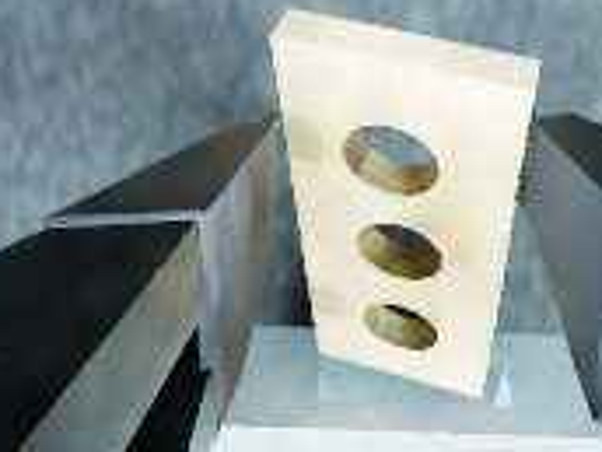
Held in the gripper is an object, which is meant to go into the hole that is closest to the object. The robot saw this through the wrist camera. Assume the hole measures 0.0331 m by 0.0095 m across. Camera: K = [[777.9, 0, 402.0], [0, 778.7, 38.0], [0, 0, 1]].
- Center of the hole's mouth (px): (413, 375)
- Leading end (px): (402, 361)
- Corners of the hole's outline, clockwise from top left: (322, 345), (506, 351), (510, 406), (316, 399)
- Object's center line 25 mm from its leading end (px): (403, 278)
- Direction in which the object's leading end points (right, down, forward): [0.00, 0.76, 0.65]
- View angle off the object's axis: 27°
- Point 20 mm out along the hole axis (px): (415, 318)
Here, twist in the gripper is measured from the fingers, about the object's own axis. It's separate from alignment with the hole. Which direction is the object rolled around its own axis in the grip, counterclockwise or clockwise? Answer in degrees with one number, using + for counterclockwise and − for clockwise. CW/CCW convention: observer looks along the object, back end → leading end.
-16
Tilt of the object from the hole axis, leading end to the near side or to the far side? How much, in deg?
2° to the near side
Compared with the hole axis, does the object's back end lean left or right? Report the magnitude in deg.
0°
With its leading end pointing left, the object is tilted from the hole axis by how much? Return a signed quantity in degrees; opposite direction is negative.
0
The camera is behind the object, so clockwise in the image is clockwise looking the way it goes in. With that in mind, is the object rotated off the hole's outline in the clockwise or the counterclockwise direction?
It's rotated off in the clockwise direction.
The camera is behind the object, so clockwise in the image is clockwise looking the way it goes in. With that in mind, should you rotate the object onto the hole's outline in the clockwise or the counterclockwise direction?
Rotate it in the counterclockwise direction.
